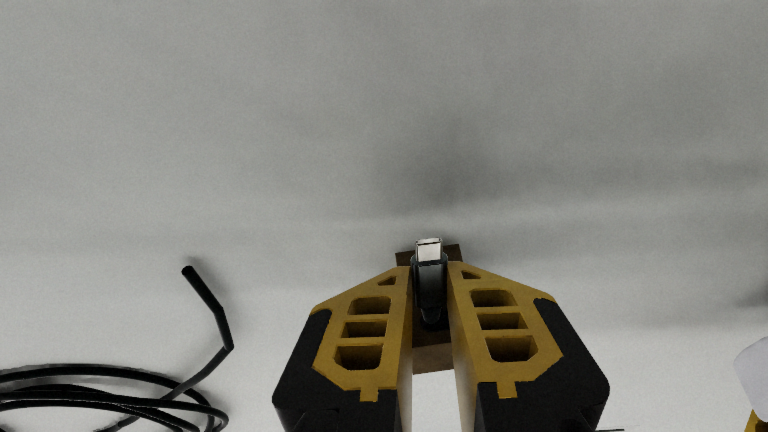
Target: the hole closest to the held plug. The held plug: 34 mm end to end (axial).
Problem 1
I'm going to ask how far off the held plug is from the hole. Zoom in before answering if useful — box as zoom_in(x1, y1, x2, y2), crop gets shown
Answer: zoom_in(380, 240, 510, 370)
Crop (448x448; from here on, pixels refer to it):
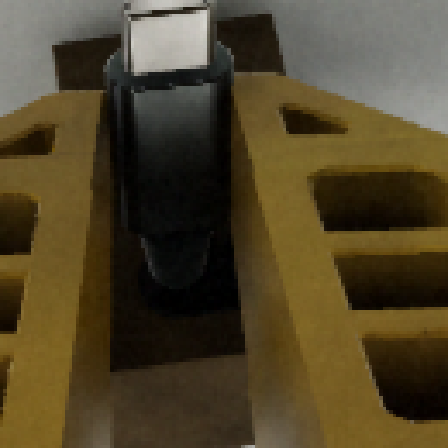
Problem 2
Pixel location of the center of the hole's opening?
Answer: (208,276)
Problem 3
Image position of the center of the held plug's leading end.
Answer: (177,271)
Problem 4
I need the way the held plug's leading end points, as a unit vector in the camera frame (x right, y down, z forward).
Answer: [0.08, 0.80, 0.60]
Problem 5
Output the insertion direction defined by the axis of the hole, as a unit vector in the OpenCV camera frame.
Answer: [0.12, 0.60, 0.79]
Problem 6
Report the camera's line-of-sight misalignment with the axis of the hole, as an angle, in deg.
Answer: 25
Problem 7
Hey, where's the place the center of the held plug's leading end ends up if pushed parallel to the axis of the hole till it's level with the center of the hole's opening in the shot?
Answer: (178,283)
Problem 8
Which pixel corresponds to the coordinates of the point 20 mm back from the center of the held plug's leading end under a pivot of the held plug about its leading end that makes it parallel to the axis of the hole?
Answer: (168,172)
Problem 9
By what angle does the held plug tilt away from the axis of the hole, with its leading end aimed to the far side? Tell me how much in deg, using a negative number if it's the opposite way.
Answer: -16
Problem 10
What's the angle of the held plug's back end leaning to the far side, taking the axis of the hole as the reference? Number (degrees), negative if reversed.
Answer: 16
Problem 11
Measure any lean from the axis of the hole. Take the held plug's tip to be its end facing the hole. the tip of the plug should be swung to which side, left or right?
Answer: right
